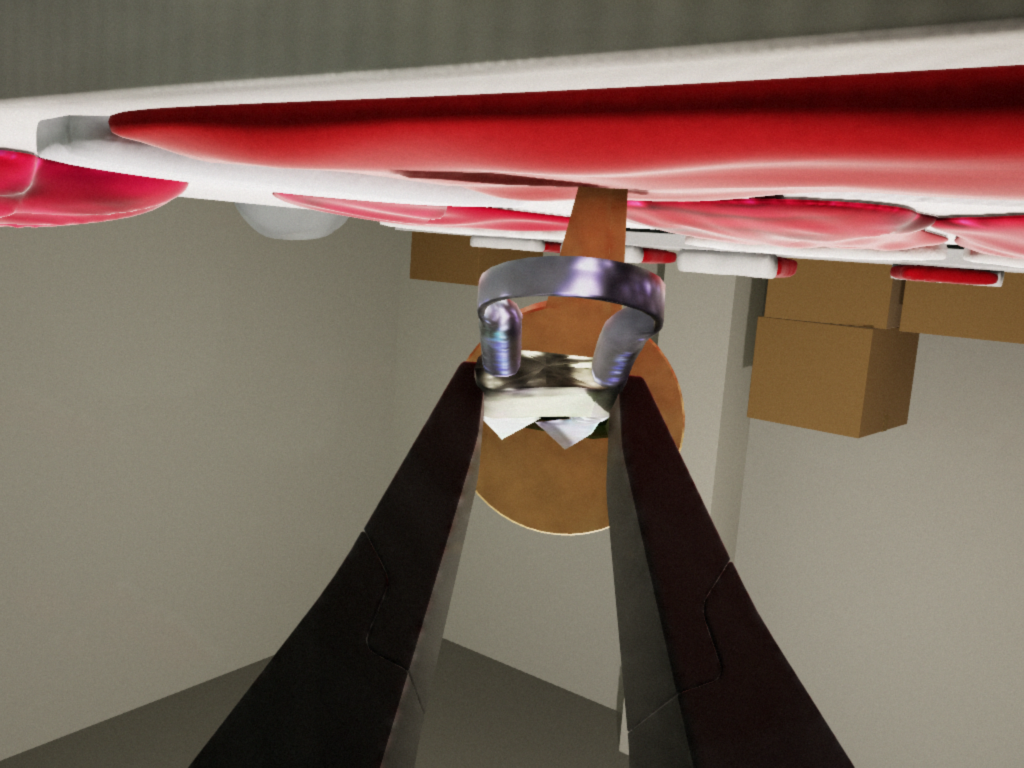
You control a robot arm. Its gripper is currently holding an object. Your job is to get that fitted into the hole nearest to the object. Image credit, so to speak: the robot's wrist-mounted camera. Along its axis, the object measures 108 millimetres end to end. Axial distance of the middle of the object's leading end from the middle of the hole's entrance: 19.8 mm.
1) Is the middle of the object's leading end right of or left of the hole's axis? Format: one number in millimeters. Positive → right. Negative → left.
-7
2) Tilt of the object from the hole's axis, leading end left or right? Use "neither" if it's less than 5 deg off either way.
neither
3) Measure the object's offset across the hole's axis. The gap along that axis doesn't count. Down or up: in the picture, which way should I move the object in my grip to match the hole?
up
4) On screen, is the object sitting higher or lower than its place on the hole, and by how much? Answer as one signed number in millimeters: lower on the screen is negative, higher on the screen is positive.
-1 mm
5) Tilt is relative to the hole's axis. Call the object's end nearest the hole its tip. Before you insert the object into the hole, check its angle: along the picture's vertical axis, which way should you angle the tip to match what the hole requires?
Up
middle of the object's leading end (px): (533, 444)
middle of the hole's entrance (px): (566, 422)
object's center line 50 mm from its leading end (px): (545, 395)
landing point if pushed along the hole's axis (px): (536, 427)
